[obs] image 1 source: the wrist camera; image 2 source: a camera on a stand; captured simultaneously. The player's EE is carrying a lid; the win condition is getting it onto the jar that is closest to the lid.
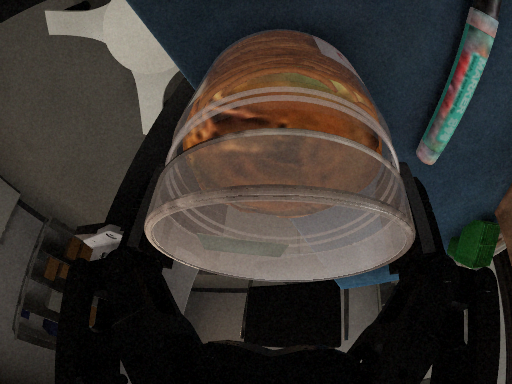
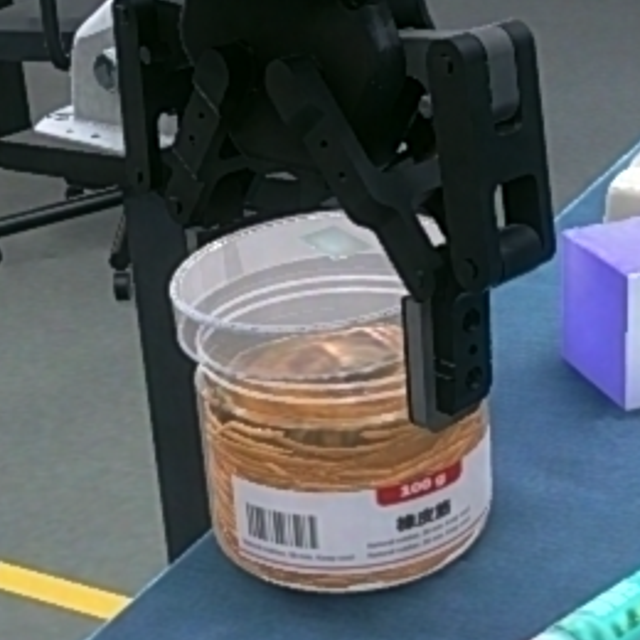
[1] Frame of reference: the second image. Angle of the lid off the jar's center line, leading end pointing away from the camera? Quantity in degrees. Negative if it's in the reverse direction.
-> 2
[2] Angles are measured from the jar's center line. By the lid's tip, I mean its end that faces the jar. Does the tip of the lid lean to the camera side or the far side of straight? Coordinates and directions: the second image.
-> It leans to the far side, by 2°.
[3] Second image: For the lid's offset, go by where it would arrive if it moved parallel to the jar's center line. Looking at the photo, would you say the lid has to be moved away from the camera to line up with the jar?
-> Yes
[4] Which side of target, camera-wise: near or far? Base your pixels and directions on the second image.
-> Near.
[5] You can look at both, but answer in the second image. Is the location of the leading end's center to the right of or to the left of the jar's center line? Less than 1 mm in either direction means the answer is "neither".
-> left
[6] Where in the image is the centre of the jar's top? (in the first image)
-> [282, 202]
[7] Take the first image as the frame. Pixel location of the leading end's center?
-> [280, 220]
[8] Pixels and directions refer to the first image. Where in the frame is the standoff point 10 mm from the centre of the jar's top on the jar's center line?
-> [281, 229]
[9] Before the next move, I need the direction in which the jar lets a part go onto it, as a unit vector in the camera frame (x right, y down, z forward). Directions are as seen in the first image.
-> [0.07, -0.81, 0.58]
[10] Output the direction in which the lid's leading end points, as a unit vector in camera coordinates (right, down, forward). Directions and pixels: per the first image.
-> [0.08, -0.85, 0.52]
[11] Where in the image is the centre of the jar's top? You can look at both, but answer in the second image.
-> [339, 325]
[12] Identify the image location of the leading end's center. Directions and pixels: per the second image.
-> [328, 311]
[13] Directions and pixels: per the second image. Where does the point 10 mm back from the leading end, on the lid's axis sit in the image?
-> [323, 278]
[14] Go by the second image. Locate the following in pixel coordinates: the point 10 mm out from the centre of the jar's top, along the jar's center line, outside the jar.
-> [337, 291]
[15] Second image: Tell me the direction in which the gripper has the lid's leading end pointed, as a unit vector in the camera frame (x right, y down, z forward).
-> [0.09, 0.90, 0.42]
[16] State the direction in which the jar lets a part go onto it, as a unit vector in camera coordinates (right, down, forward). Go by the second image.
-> [0.03, 0.92, 0.38]
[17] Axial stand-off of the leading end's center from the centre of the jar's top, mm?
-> 4.9 mm
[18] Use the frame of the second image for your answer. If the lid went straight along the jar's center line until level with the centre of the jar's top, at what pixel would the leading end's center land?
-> [329, 327]
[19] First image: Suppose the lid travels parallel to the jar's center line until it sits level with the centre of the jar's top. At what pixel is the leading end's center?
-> [280, 207]
